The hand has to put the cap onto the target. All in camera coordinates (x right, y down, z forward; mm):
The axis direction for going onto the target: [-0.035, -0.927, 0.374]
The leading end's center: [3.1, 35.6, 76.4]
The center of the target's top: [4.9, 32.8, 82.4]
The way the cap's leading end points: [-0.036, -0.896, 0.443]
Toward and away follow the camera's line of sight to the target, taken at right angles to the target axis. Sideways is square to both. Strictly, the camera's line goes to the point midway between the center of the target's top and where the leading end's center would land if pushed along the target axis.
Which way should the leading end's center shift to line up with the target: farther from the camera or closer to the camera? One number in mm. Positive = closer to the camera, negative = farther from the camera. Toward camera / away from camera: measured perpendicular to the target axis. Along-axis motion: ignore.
-4.6
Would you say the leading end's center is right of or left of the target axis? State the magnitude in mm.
Left, 1.7 mm
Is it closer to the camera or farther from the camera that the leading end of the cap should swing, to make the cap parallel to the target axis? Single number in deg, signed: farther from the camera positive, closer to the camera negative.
-4
